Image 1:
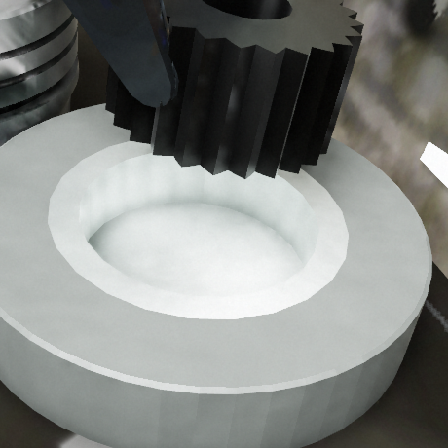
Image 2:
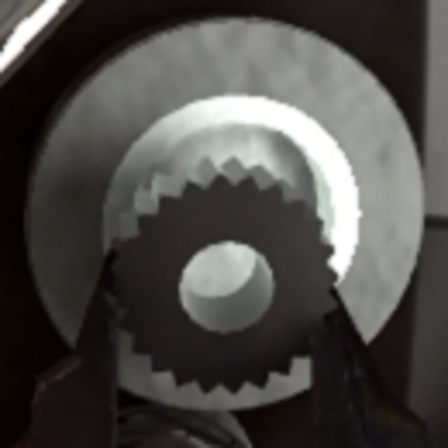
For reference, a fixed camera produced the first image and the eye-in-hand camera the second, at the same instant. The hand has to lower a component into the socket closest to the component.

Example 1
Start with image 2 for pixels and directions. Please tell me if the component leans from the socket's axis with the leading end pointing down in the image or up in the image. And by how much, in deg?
3 degrees down
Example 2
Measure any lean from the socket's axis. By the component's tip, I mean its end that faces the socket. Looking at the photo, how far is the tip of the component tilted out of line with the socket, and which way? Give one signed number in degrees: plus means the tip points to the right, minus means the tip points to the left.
5°
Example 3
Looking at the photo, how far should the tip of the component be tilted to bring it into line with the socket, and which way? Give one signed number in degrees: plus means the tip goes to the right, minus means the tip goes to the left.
-5°
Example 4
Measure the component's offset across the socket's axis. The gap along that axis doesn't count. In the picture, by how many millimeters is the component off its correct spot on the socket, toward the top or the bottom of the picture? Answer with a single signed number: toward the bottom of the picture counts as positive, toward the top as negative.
+1 mm
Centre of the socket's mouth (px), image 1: [200, 216]
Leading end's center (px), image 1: [218, 118]
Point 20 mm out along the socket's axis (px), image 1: [211, 117]
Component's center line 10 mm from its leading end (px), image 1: [230, 62]
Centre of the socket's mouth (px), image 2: [234, 226]
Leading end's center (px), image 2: [214, 257]
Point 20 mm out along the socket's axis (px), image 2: [256, 255]
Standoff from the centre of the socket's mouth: 16 mm
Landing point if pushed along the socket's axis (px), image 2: [199, 233]
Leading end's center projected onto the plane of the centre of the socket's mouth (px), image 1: [209, 194]
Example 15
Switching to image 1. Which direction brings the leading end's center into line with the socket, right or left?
Left
